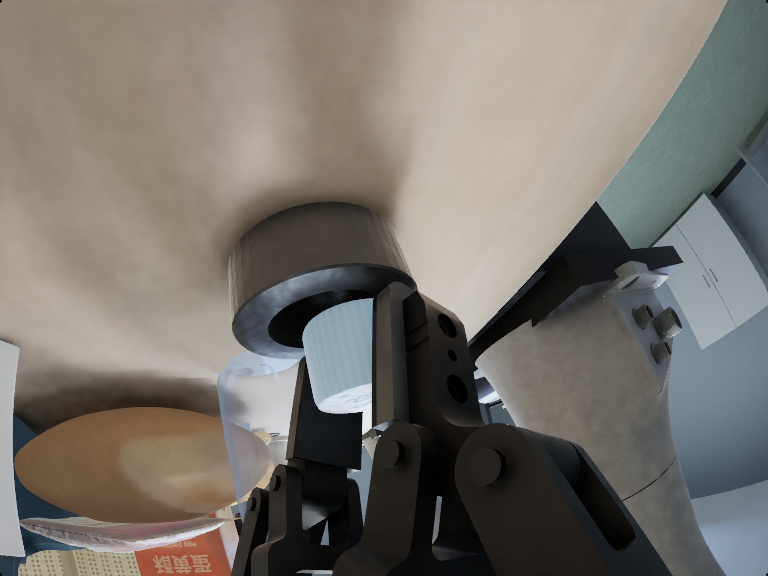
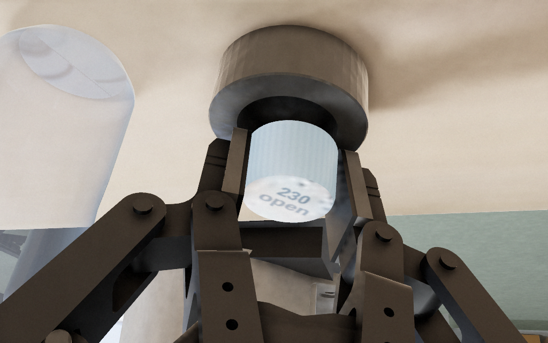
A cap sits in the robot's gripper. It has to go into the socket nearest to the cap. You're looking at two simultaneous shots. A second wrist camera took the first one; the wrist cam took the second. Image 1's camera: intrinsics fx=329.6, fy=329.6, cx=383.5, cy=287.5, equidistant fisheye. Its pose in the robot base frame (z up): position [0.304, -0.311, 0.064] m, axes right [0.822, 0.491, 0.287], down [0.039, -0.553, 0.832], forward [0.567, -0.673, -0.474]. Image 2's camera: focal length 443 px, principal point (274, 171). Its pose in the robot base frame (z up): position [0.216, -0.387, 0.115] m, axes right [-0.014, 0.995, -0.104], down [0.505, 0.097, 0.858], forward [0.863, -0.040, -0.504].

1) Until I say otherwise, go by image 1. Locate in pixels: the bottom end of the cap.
(357, 327)
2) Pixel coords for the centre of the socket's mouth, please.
(328, 323)
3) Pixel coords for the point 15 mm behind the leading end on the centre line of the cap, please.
(368, 374)
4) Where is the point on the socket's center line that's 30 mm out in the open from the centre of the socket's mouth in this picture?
(353, 420)
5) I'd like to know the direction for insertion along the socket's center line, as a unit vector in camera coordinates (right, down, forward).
[-0.29, -0.83, 0.47]
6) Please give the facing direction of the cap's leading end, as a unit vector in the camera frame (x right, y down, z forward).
[-0.23, -0.82, 0.52]
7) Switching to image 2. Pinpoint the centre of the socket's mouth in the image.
(287, 129)
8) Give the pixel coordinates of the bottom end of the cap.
(291, 149)
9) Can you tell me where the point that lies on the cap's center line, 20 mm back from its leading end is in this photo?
(287, 195)
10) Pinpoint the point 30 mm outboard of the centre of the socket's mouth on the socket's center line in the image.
(278, 204)
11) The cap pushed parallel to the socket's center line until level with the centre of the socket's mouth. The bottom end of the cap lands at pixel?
(292, 142)
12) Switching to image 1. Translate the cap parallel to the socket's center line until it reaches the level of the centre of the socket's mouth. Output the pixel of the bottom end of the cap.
(355, 318)
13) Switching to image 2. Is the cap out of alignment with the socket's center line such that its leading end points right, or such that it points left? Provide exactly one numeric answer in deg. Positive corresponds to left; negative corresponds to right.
1
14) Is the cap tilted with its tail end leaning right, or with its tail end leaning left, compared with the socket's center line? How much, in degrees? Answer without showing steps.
right, 1 degree
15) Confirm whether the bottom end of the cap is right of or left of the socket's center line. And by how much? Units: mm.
right, 3 mm
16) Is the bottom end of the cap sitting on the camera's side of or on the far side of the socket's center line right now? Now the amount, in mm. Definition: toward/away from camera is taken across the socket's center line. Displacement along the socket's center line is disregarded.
far side, 8 mm
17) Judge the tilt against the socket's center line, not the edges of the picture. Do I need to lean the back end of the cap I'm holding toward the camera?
No.
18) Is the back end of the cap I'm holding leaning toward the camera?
Yes.
